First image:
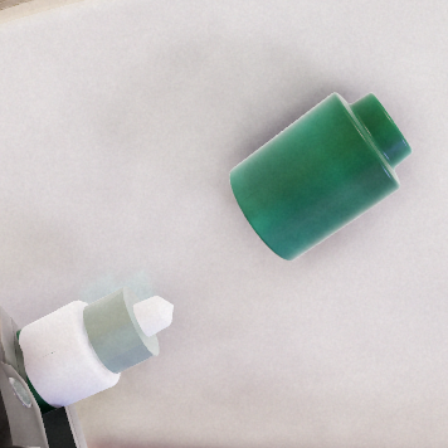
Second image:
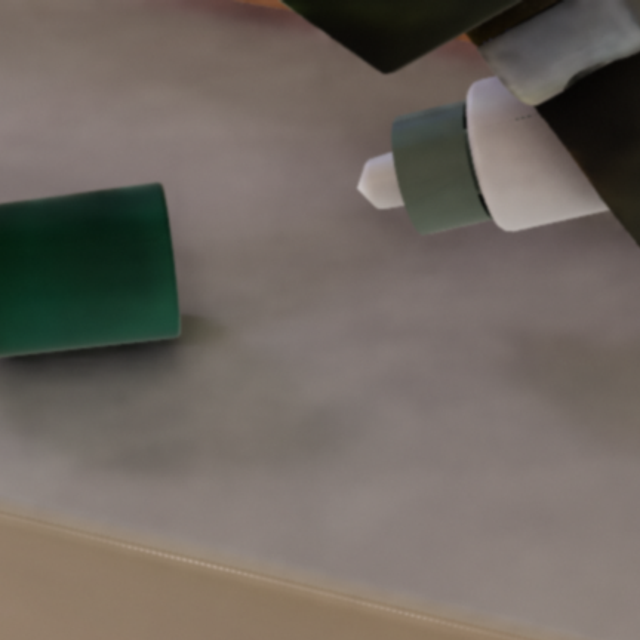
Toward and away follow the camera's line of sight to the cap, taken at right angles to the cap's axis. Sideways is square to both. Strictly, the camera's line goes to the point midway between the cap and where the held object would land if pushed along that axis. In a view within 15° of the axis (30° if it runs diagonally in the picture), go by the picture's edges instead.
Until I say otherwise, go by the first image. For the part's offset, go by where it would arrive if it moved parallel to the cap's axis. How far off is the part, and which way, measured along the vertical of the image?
4 mm toward the bottom

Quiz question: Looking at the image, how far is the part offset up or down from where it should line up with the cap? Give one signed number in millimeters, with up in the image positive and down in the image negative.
-4 mm

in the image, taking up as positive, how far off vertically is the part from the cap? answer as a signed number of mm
-4 mm

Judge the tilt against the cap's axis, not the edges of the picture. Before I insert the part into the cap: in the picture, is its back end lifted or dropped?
Lifted

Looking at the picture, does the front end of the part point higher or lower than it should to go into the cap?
lower

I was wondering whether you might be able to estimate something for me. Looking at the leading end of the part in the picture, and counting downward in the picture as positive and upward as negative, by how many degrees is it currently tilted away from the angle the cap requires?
+7°

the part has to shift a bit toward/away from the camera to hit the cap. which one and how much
away, 4 mm

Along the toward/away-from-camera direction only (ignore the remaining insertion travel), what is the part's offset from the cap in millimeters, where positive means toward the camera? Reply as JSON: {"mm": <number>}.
{"mm": 4}

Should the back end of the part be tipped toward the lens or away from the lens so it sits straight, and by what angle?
Away from the lens, 20°
